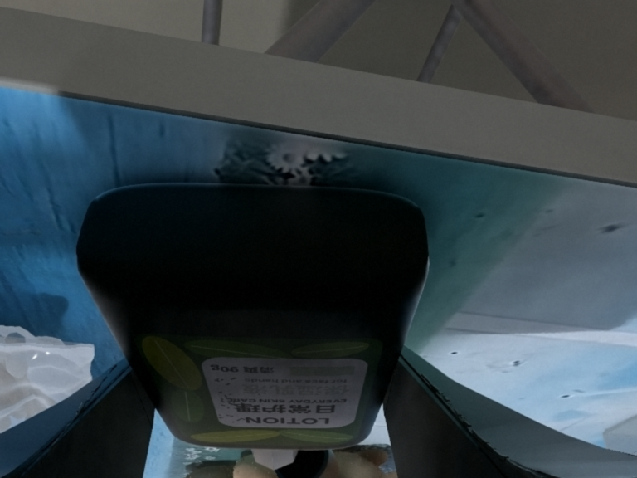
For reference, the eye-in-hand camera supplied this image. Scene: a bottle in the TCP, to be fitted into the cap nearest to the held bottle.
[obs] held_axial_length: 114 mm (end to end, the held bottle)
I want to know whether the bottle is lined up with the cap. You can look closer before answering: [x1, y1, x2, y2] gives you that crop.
[190, 288, 380, 478]
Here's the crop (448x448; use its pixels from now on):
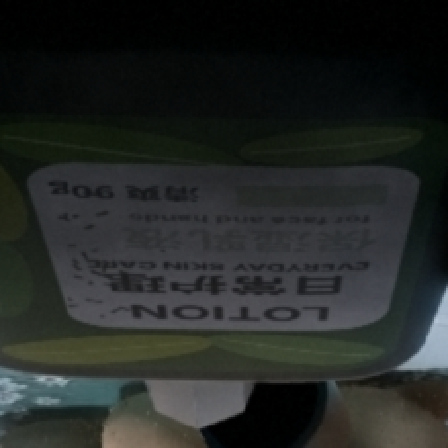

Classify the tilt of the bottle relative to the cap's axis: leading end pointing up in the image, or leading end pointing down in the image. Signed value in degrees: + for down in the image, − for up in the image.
2

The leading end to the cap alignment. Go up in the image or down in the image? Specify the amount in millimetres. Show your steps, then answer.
Leading end at (201, 365), cap at (259, 393)
Gap along the axis ≈ 27.3 mm
Pushed straight in, it lands at (243, 413)
Its miss has a component of 19.1 px down in the image
Scale that way ≈ 6.83 px/mm
Offset = 19.1 / 6.83 = 2.8 mm
Answer: up, 2.8 mm

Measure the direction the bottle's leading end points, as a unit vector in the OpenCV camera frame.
[-0.03, 0.58, 0.81]
